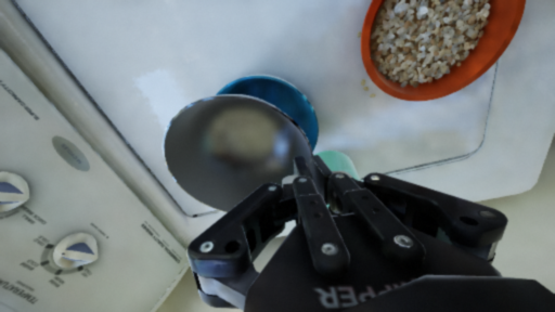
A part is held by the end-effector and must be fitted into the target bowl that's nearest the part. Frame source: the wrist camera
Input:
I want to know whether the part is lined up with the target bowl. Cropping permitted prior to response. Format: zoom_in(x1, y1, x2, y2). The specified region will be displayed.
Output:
zoom_in(160, 0, 410, 250)
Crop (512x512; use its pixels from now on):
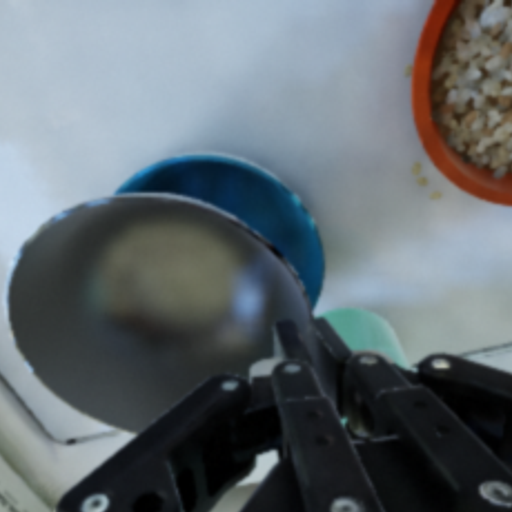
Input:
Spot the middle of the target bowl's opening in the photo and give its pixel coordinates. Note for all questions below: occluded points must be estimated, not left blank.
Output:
(209, 272)
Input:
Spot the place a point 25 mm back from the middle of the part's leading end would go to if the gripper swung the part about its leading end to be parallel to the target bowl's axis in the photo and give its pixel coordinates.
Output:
(166, 307)
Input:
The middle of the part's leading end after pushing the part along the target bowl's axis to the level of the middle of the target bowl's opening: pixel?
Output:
(177, 276)
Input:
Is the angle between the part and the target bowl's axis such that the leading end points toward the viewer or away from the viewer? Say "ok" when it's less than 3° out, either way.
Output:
ok
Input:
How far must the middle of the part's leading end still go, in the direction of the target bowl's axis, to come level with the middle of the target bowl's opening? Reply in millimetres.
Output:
4.2 mm
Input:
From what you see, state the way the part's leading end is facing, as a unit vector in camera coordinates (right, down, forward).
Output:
[0.02, -0.55, 0.83]
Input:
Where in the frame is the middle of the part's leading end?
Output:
(176, 280)
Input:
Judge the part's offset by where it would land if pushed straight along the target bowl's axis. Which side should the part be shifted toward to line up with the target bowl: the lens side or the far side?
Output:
the lens side
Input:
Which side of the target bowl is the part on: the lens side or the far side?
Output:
the far side
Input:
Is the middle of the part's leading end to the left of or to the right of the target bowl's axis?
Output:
Left
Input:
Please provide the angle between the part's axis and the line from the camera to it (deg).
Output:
30
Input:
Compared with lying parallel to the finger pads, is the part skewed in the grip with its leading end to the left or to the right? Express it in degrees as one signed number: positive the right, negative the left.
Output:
7
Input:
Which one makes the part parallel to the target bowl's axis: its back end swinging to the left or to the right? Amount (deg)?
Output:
2° left
